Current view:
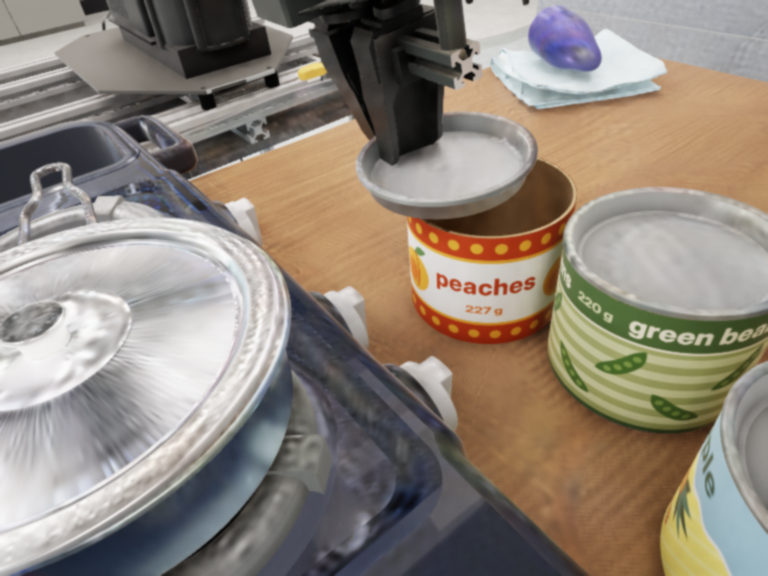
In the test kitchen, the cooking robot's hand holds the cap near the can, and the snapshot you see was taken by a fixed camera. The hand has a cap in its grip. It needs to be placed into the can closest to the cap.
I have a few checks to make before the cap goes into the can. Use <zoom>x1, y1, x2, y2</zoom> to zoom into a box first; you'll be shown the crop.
<zoom>220, 30, 600, 410</zoom>
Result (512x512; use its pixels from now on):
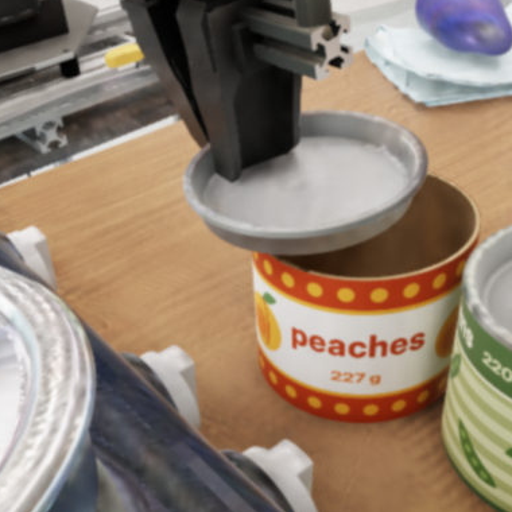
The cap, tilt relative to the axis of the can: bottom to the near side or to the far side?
Far side
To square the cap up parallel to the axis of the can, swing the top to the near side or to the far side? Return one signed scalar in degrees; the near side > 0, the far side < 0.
-1.6
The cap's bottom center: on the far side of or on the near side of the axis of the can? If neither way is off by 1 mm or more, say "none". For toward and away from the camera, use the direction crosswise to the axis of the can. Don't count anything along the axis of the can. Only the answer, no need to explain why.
Near side
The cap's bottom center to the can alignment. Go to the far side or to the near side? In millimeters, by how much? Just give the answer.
Far side, 3 mm
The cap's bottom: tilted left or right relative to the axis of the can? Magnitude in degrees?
Right, 3.1 degrees
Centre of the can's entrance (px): (362, 215)
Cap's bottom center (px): (304, 193)
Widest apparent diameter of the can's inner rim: 222 px
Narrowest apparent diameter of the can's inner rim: 113 px
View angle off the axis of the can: 59.4 degrees
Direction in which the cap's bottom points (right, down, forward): [0.15, 0.73, 0.66]
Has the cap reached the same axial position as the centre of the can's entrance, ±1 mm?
No
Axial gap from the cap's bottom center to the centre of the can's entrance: 9 mm
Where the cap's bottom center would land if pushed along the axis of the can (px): (304, 221)
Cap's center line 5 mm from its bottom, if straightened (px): (304, 177)
